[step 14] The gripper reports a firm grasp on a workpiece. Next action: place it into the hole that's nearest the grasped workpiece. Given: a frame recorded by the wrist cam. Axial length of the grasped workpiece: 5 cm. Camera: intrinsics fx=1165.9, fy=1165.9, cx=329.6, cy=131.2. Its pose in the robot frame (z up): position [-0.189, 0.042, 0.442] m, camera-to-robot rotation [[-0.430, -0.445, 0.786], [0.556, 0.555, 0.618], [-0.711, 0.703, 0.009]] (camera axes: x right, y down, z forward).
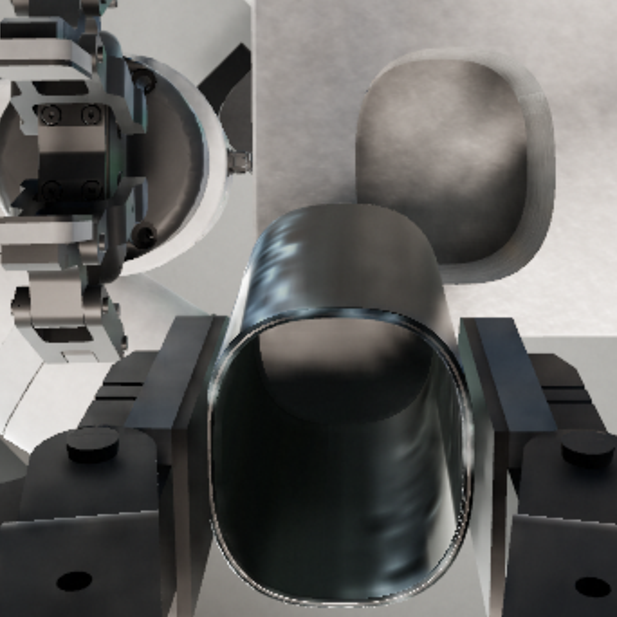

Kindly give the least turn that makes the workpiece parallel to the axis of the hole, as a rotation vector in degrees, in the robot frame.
[5, -6, 8]
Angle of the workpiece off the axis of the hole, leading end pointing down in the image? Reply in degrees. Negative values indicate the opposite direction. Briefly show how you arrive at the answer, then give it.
Leading end at [343, 315]
30 mm back along its center line: [340, 393]
If it were straight, that would be at [342, 350]
The difference has a component of 43.9 px down in the image
At about 7.55 px/mm, that's 43.9 / 7.55 = 5.8 mm
Its rear end leans asin(5.8 / 30) = 11° that way, so its leading end points up in the image
Answer: -11
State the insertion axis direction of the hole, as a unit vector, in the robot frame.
[0.78, 0.63, 0.00]
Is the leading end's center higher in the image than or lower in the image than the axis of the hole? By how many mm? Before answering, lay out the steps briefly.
Leading end at [343, 315], hole at [455, 166]
Gap along the axis ≈ 6.0 mm
Pushed straight in, it lands at [343, 309]
Its miss has a component of 143.8 px down in the image
Scale that way ≈ 6.13 px/mm
Offset = 143.8 / 6.13 = 23.5 mm
Answer: 23.5 mm lower
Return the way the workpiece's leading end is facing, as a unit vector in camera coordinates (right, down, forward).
[0.02, -0.19, 0.98]
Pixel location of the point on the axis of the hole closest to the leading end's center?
[458, 167]
